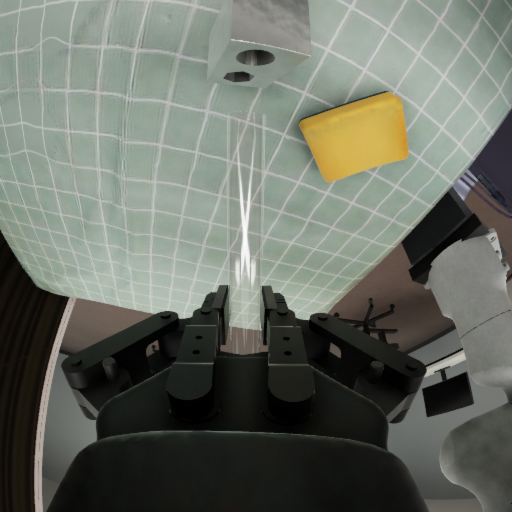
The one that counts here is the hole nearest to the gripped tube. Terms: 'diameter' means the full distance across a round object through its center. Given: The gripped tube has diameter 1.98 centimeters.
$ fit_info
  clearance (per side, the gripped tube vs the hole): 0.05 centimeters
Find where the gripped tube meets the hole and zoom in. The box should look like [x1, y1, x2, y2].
[80, 40, 370, 330]
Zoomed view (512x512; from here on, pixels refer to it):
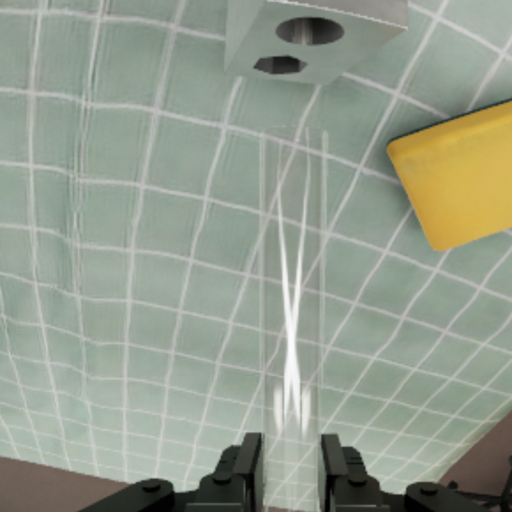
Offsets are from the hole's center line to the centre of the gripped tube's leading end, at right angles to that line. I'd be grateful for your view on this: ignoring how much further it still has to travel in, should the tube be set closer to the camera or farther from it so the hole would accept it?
closer
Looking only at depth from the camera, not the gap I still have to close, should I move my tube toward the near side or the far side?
Toward the near side.
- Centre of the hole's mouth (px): [309, 31]
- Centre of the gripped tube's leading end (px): [294, 132]
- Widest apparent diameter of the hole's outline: 69 px
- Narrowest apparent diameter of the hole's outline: 28 px
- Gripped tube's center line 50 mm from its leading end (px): [291, 294]
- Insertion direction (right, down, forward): [0.01, -0.95, -0.31]
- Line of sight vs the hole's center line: 63°
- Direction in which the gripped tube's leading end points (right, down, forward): [0.02, -0.94, -0.33]
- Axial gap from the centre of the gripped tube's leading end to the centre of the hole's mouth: 33.9 mm
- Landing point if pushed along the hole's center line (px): [295, 34]
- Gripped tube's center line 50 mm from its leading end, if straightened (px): [292, 295]
